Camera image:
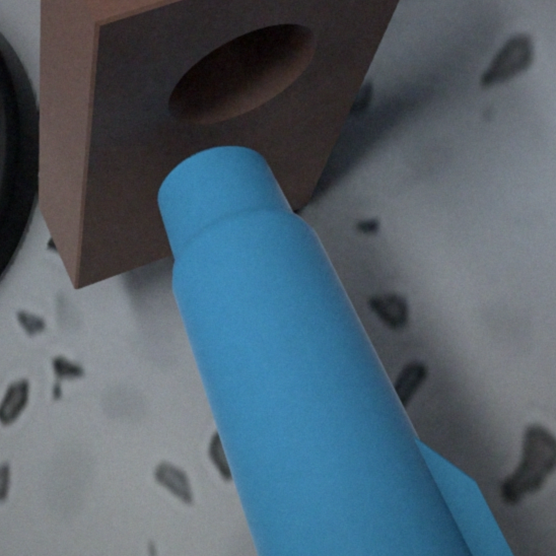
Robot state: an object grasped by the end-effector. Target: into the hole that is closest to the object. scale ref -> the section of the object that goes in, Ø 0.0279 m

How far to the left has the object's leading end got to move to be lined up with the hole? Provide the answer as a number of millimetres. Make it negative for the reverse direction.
-14.7
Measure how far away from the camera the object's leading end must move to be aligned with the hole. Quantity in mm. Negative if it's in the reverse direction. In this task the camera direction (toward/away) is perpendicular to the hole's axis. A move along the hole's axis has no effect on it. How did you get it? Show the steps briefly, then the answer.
Leading end at (211, 181), hole at (242, 76)
Gap along the axis ≈ 11.8 mm
Pushed straight in, it lands at (186, 132)
Its miss has a component of 23.4 px further from the camera
Scale that way ≈ 2.17 px/mm
Offset = 23.4 / 2.17 = 10.8 mm
So: -10.8
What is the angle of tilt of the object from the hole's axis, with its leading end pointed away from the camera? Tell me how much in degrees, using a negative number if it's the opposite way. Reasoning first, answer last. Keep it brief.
If it were straight, the object would be seen about 68° from end-on
It's seen about 53° from end-on
Its back end leans 68 - 53 = 15° nearer to the camera, so its leading end points further from the camera
So: 15
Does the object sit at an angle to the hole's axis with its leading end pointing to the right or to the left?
Right
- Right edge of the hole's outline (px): (316, 37)
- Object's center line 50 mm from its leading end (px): (298, 393)
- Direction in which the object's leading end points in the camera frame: [-0.26, -0.76, 0.59]
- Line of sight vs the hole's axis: 64°
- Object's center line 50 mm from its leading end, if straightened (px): (325, 408)
